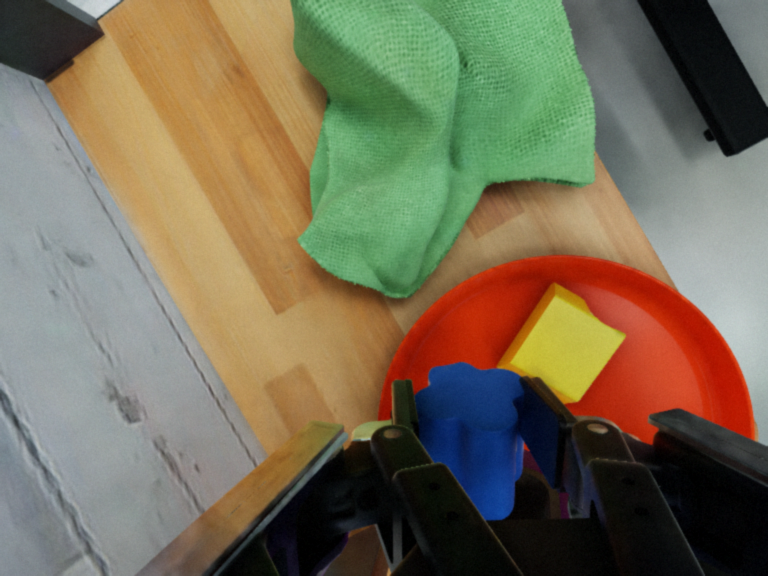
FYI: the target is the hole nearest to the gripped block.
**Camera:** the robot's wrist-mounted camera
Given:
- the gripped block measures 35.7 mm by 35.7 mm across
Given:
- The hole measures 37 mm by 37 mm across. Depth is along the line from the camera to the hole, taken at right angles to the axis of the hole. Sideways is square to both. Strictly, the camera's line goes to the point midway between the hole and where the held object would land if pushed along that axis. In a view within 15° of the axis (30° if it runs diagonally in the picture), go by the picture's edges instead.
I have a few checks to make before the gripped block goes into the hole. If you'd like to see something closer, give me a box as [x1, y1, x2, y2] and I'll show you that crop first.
[310, 296, 590, 576]
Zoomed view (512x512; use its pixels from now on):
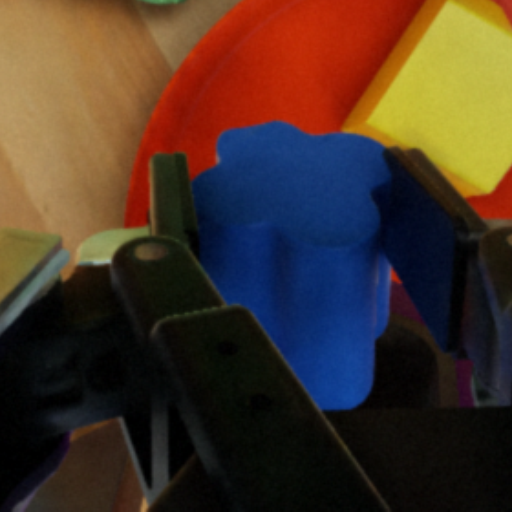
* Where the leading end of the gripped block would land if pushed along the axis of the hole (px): (288, 353)
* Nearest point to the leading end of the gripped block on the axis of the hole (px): (354, 339)
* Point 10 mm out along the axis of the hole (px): (358, 322)
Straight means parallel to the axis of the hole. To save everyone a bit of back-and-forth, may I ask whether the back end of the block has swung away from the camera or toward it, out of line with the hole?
Toward
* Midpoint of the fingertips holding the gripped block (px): (282, 191)
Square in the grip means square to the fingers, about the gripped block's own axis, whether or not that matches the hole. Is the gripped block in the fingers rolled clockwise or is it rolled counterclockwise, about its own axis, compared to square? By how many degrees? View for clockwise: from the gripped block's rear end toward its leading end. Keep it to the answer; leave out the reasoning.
Clockwise, 25.6°
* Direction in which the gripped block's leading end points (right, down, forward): [0.08, 0.91, 0.41]
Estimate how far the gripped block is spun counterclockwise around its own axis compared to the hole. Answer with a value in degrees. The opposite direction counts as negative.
-7.9
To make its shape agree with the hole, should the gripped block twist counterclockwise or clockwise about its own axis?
Counterclockwise
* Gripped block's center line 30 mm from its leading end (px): (292, 216)
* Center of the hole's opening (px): (349, 362)
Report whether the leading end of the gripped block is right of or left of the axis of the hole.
Left
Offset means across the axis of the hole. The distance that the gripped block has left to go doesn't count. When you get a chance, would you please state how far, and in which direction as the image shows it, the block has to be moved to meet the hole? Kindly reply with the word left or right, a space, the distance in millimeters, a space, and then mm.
right 12 mm
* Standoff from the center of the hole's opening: 6 mm
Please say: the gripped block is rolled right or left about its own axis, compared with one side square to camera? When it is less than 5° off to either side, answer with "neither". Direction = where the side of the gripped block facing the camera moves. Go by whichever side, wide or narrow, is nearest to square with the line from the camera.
Left
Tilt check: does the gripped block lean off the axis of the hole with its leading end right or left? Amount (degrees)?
Right, 8.8°
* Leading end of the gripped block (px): (293, 330)
